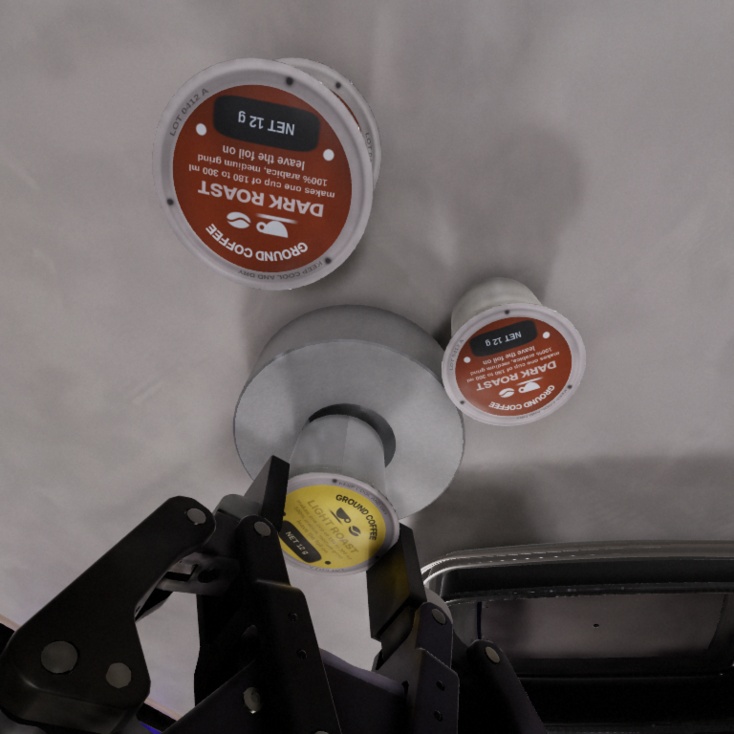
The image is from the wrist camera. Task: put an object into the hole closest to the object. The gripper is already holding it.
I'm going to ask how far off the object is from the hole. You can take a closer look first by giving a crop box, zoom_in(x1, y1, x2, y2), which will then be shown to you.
zoom_in(210, 350, 440, 580)
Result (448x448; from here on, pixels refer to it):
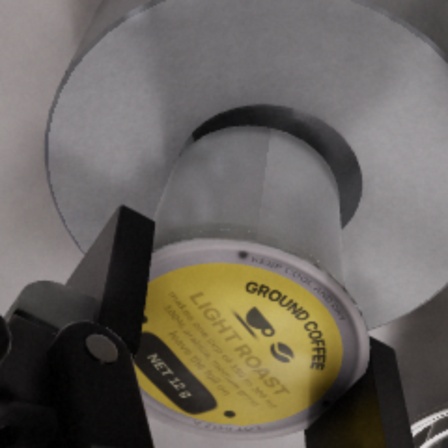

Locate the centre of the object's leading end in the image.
[254, 192]

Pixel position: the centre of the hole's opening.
[268, 182]

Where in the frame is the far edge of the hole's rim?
[257, 252]

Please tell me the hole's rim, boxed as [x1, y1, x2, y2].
[176, 104, 362, 254]

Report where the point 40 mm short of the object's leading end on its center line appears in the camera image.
[232, 328]

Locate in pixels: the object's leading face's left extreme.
[169, 180]

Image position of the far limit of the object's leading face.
[244, 256]

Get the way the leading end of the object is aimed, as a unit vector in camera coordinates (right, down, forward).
[0.05, -0.50, 0.87]

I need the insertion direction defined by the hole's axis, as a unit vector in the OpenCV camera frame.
[0.06, -0.49, 0.87]

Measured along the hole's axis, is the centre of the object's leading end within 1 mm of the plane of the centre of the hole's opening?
Yes

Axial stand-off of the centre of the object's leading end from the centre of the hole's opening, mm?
0.6 mm

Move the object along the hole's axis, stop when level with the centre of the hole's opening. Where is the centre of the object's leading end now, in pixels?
[254, 191]

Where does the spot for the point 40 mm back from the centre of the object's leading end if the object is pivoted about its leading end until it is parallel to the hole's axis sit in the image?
[231, 327]

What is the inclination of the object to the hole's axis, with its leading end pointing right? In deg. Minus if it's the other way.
0

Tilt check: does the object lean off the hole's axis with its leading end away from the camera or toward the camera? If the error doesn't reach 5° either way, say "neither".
neither

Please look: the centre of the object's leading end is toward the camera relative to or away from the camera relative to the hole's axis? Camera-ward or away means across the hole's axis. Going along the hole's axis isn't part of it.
Away

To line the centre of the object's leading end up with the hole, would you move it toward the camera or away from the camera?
Toward
